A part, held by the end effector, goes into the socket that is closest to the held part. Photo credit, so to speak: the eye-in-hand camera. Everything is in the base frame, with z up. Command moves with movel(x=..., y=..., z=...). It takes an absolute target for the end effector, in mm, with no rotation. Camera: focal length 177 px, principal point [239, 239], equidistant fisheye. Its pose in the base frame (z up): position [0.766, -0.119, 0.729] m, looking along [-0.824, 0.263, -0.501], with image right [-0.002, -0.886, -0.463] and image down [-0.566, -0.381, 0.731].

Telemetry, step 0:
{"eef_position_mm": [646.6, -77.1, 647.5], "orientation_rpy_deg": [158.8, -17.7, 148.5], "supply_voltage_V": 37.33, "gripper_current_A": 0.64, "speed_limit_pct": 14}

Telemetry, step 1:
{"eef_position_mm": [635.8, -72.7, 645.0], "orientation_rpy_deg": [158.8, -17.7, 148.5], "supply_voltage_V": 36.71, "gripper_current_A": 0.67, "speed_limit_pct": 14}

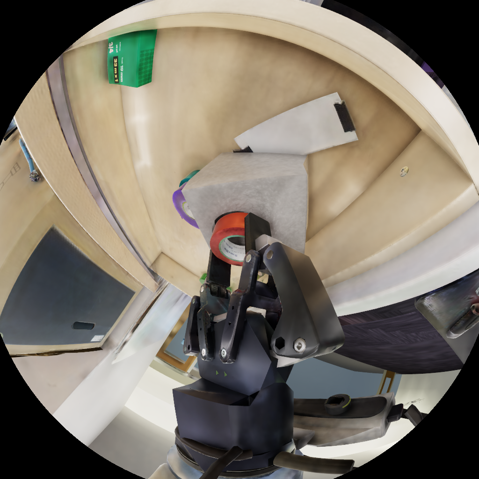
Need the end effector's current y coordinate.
-72.7 mm
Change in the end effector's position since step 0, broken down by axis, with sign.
[-10.8, 4.4, -2.5]
